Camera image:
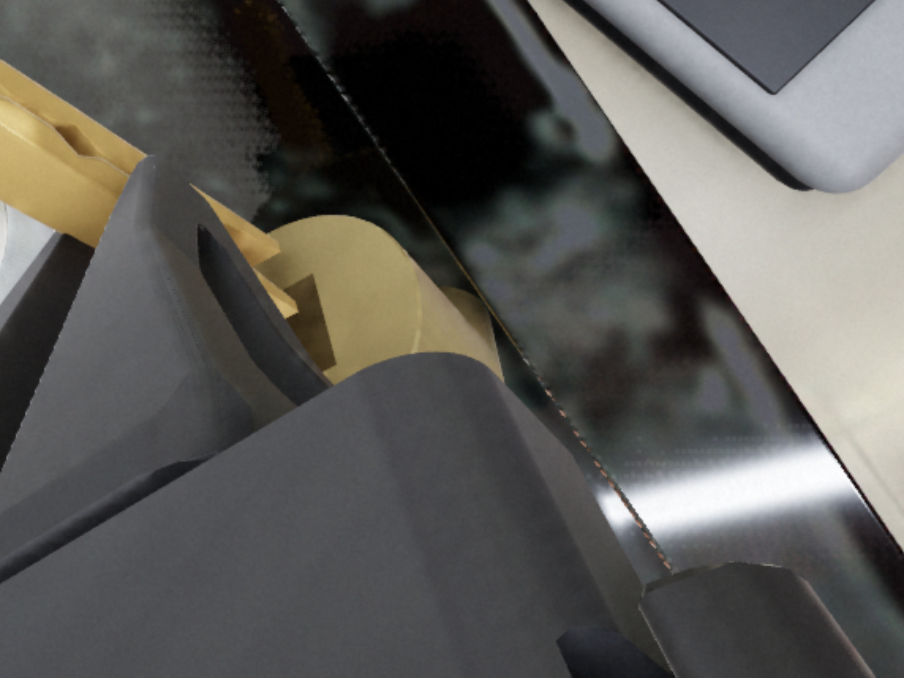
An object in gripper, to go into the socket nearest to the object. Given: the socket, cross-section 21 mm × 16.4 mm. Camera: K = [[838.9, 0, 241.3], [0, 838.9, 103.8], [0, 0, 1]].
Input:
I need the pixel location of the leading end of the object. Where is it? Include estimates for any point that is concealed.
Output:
(264, 287)
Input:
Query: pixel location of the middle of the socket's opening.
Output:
(286, 336)
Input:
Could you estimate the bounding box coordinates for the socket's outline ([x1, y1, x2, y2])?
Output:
[243, 273, 336, 405]
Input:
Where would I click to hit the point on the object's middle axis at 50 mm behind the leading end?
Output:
(91, 183)
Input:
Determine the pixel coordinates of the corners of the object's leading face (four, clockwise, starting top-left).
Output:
(233, 265), (277, 241), (298, 312), (250, 335)
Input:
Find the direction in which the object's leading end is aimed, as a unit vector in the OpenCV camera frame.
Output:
[0.52, 0.46, 0.72]
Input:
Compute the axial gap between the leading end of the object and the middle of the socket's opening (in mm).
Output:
6 mm
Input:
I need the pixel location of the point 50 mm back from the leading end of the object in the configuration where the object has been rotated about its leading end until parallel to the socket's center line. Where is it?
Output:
(86, 128)
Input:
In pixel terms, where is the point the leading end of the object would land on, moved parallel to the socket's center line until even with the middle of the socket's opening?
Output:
(281, 302)
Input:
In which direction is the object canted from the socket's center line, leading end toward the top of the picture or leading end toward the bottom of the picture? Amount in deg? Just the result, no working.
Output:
up, 6 degrees
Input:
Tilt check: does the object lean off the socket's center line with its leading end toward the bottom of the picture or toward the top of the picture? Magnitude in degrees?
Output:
up, 6 degrees
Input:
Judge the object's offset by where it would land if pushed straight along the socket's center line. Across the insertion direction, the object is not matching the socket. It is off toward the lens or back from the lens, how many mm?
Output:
Back from the lens, 7 mm.
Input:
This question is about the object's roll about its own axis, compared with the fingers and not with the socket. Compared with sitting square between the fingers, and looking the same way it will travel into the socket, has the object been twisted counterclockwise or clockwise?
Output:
clockwise
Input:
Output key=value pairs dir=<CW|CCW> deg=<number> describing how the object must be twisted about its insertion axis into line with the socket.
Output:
dir=CCW deg=3
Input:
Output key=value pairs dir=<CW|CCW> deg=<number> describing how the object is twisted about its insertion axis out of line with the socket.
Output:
dir=CW deg=3
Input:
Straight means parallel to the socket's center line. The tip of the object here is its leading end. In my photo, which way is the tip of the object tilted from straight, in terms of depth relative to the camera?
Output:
Away from the camera
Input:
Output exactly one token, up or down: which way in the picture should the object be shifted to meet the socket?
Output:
down
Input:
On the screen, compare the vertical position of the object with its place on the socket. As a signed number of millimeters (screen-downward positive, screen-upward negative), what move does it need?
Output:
+4 mm
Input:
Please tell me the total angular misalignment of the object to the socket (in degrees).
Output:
14 degrees
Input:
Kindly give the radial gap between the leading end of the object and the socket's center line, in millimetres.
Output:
8 mm
